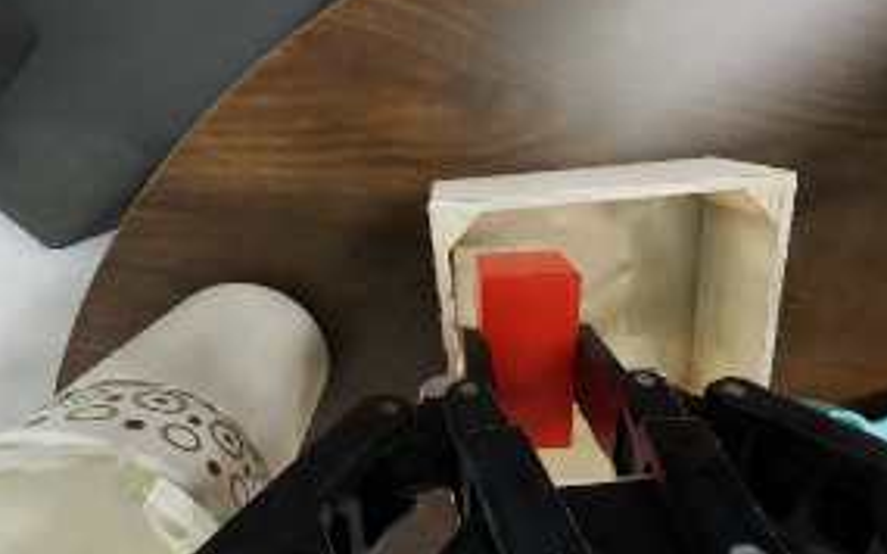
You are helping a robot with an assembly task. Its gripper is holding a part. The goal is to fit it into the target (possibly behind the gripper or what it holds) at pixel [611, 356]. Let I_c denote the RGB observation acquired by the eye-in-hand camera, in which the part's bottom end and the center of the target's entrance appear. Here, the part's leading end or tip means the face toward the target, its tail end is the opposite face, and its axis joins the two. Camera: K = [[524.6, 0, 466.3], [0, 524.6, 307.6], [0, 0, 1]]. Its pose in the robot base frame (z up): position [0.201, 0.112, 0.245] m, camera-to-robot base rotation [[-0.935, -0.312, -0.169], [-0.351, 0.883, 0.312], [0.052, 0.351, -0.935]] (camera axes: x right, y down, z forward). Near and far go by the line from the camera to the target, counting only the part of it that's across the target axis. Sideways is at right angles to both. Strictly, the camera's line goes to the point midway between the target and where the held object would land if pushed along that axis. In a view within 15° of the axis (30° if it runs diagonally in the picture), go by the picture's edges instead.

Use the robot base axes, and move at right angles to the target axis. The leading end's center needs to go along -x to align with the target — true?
Yes
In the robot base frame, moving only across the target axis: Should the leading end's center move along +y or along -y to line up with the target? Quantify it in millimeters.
+y, 2 mm
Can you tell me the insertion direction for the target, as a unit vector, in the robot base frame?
[0.00, 0.00, -1.00]
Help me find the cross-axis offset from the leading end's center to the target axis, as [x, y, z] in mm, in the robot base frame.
[-43.7, 1.6, 0.0]
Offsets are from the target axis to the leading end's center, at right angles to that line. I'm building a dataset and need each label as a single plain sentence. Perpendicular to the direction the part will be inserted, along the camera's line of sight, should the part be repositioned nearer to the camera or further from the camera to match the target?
It should be repositioned further from the camera.
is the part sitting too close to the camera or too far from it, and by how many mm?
too close to the camera, 35 mm
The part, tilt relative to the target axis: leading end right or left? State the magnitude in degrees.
Left, 1 degree
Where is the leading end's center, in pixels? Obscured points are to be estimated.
(516, 333)
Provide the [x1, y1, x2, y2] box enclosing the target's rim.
[441, 183, 784, 497]
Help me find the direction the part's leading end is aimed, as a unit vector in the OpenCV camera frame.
[-0.07, -0.34, 0.94]
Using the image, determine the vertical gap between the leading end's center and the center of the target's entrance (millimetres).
14 mm
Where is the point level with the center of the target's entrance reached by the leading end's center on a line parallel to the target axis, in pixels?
(511, 318)
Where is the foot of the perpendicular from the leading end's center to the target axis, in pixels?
(623, 372)
